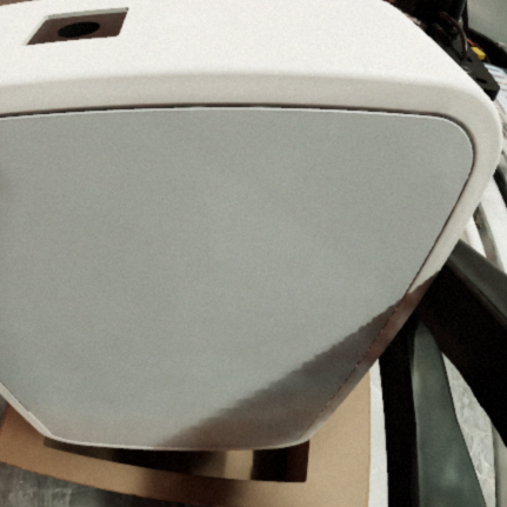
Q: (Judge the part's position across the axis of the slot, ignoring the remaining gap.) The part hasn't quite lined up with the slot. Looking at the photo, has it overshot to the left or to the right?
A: It has overshot to the left.
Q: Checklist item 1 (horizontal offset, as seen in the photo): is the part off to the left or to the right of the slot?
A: Left
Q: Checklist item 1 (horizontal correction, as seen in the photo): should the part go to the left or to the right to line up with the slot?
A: Right
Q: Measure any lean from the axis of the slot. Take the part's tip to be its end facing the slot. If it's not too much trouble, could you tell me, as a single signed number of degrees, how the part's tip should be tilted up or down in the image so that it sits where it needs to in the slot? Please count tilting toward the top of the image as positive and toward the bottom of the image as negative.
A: +6°
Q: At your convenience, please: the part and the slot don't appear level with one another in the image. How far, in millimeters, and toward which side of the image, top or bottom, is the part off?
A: Toward the top, 3 mm
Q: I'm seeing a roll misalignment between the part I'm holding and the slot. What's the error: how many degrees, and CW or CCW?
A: 7° CCW
